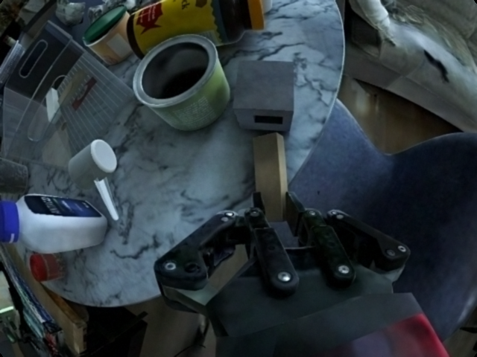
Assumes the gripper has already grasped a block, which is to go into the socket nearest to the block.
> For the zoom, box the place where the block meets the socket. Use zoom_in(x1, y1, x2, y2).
zoom_in(170, 90, 350, 270)
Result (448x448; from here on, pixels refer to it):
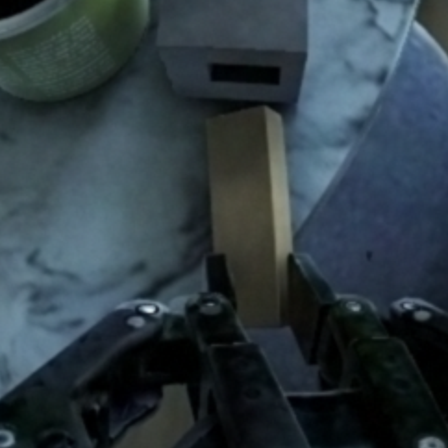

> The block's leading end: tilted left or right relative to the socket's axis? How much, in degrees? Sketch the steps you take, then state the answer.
Leading end at (243, 116)
50 mm back along its center line: (252, 253)
If it were straight, that would be at (232, 253)
The difference has a component of 20.3 px right
At about 2.86 px/mm, that's 20.3 / 2.86 = 7.1 mm
Its rear end leans asin(7.1 / 50) = 8° that way, so its leading end points left
Answer: left, 8 deg

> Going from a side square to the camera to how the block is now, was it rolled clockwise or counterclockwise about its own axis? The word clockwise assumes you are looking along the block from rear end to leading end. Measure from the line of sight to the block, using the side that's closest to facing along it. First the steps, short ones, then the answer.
Across its leading end, its midline runs from (215, 123) to (273, 109)
Square to the camera, that would run from (210, 119) to (276, 114)
So it's rolled about 27° counterclockwise
Answer: counterclockwise

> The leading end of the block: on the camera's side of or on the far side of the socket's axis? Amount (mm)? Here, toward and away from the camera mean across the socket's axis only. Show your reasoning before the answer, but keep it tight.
Leading end at (243, 116), socket at (244, 74)
Gap along the axis ≈ 13.6 mm
Pushed straight in, it lands at (245, 82)
Its miss has a component of 8.5 px away from the camera
Scale that way ≈ 1.09 px/mm
Offset = 8.5 / 1.09 = 7.8 mm
Answer: far side, 7.8 mm

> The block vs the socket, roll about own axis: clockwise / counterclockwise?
counterclockwise

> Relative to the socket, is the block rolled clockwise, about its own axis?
no
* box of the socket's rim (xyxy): [206, 63, 281, 85]
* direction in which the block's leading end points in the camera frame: [-0.04, -0.99, 0.13]
